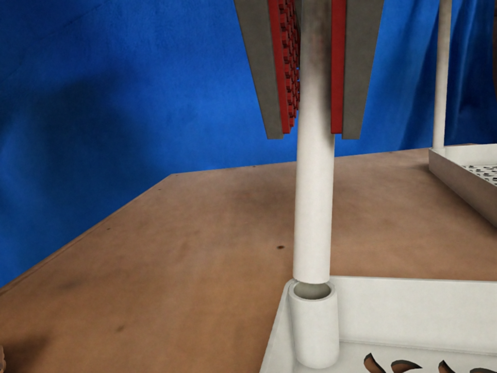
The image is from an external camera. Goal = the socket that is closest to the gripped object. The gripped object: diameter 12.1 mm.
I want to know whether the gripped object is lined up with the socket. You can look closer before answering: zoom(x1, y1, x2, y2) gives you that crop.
zoom(210, 180, 390, 360)
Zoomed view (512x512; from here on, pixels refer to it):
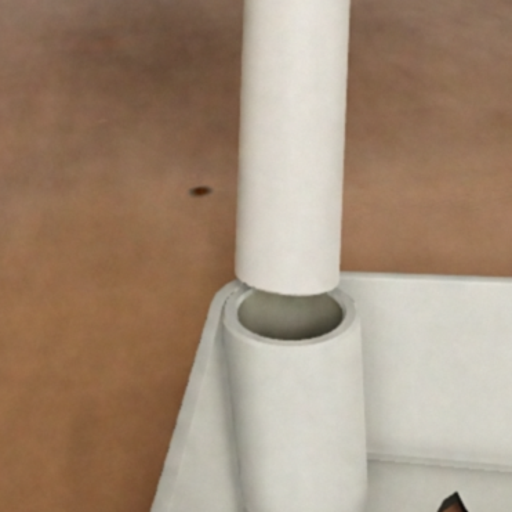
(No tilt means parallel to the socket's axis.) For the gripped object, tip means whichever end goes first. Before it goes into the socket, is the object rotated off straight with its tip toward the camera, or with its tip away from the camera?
It's rotated with its tip toward the camera.
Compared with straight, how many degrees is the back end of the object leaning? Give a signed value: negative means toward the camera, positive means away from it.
+11°
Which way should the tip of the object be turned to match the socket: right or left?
Right
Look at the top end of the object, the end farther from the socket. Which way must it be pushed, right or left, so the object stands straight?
Left
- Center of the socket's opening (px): [289, 309]
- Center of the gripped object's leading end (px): [286, 278]
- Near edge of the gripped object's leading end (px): [288, 296]
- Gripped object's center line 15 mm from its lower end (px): [290, 153]
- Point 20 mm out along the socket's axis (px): [278, 151]
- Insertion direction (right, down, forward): [0.10, 0.97, 0.20]
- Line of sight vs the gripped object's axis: 72°
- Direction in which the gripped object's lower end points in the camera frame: [-0.03, 1.00, 0.04]
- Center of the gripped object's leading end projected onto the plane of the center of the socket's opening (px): [288, 307]
